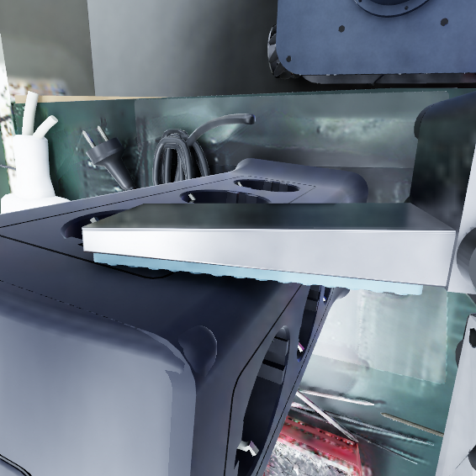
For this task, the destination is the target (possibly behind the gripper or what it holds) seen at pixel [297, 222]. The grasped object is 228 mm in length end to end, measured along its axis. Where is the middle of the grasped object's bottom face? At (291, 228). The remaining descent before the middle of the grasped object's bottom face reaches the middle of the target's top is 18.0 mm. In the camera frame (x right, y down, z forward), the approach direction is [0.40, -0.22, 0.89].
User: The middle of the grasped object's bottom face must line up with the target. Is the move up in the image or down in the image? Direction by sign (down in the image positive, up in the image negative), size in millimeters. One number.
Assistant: -0.2
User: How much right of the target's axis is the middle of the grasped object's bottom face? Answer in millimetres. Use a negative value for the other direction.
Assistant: 1.1
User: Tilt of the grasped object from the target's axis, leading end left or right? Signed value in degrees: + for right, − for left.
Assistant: -4.3
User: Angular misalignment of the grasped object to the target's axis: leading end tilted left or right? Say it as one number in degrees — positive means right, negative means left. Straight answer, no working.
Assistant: -4.3
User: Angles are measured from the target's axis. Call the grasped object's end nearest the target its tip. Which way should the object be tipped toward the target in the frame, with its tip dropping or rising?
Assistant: rising
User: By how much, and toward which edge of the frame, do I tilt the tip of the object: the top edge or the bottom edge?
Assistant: 3.2° toward the top edge
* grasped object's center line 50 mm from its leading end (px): (270, 245)
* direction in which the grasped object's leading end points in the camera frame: [0.33, -0.17, 0.93]
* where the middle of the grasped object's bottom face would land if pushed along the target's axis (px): (298, 222)
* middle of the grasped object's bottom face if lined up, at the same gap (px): (289, 227)
